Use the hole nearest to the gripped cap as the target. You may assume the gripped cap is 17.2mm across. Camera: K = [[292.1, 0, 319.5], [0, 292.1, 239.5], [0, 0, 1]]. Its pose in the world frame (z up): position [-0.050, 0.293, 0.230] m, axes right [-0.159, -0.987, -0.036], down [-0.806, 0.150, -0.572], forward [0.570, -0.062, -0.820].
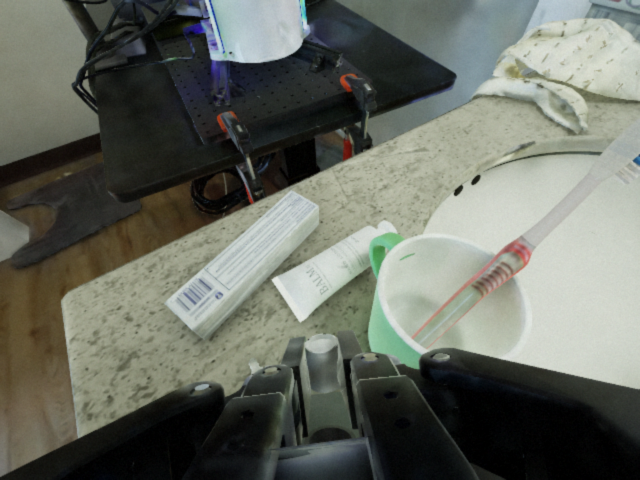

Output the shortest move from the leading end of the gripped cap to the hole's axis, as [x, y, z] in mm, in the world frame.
[6.9, -0.3, -10.9]

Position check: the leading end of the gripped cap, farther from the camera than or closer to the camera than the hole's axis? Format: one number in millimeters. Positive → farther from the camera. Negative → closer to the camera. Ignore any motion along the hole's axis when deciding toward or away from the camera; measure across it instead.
-12.9

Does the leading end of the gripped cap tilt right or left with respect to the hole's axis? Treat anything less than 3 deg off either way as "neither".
right

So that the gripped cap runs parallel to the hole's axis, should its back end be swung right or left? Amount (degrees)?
4 deg right

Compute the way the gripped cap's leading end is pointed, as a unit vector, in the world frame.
[-0.68, 0.00, -0.74]

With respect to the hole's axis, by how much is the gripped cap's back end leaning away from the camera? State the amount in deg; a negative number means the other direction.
-15

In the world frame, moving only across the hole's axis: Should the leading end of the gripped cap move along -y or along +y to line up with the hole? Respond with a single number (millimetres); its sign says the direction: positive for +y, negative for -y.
-0.3
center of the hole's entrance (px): x=330, y=440
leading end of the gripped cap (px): x=327, y=379
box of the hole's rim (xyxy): [308, 427, 352, 455]
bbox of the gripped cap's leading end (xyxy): [307, 366, 347, 394]
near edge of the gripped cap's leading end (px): x=328, y=394
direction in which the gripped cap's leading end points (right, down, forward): [0.14, 0.97, 0.22]
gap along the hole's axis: 33.2 mm
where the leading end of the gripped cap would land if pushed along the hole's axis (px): x=332, y=459
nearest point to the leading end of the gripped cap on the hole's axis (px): x=325, y=367
